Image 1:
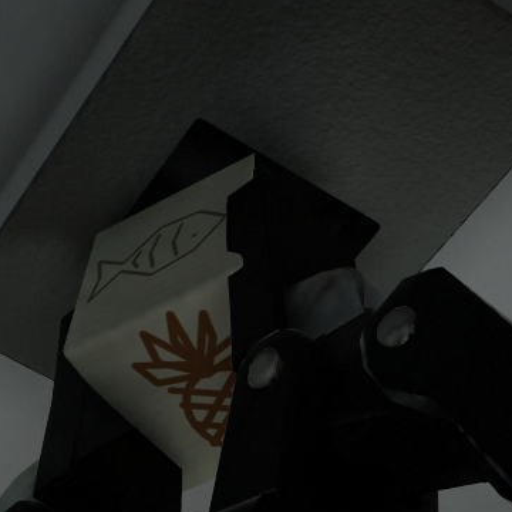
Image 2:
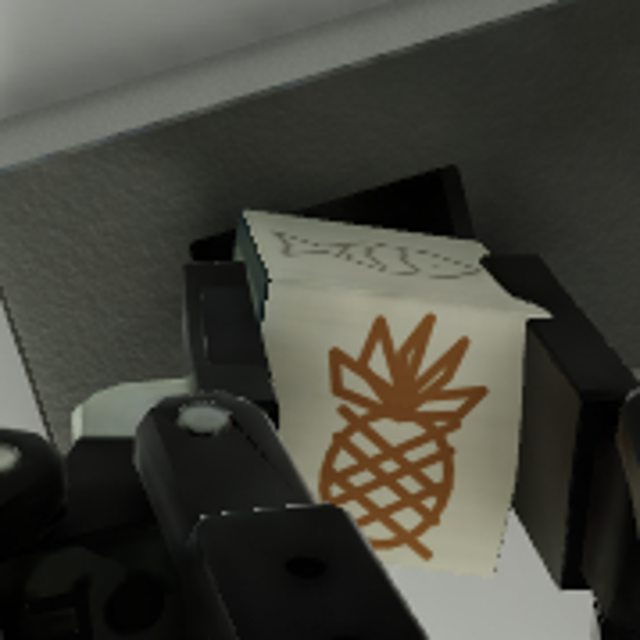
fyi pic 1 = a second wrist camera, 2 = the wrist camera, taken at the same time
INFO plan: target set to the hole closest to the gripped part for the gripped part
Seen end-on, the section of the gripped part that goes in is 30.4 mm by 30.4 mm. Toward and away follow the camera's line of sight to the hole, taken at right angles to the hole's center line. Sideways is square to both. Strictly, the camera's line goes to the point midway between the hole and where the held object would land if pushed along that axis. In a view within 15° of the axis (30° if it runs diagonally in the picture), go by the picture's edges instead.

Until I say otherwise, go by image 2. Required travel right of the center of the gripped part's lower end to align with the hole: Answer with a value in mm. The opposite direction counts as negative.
2

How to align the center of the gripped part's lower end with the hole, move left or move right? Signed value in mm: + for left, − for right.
-2

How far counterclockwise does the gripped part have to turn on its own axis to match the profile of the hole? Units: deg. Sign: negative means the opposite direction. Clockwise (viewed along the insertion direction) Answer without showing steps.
25.2

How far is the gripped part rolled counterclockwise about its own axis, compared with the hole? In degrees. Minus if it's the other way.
-25.2

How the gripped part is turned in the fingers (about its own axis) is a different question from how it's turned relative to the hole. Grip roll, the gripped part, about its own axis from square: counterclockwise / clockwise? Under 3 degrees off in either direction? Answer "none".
Clockwise
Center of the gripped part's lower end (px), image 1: [225, 263]
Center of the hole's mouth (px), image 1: [232, 248]
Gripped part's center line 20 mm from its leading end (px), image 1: [215, 339]
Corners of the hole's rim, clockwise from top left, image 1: [197, 116], [383, 225], [263, 366], [86, 270]
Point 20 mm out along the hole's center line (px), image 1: [224, 324]
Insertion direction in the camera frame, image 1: [0.05, -0.48, 0.87]
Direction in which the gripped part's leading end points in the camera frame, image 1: [0.06, -0.47, 0.88]
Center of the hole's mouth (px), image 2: [355, 331]
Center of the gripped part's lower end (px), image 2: [339, 341]
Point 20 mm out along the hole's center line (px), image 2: [386, 388]
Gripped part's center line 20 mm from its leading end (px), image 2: [368, 397]
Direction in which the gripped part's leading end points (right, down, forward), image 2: [-0.06, -0.26, 0.96]
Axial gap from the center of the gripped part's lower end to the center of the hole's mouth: 1 mm
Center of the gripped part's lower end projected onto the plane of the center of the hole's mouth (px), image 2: [337, 338]
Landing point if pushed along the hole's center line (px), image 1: [225, 259]

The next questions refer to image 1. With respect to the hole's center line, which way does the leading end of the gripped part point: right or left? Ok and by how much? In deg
0.7 degrees right
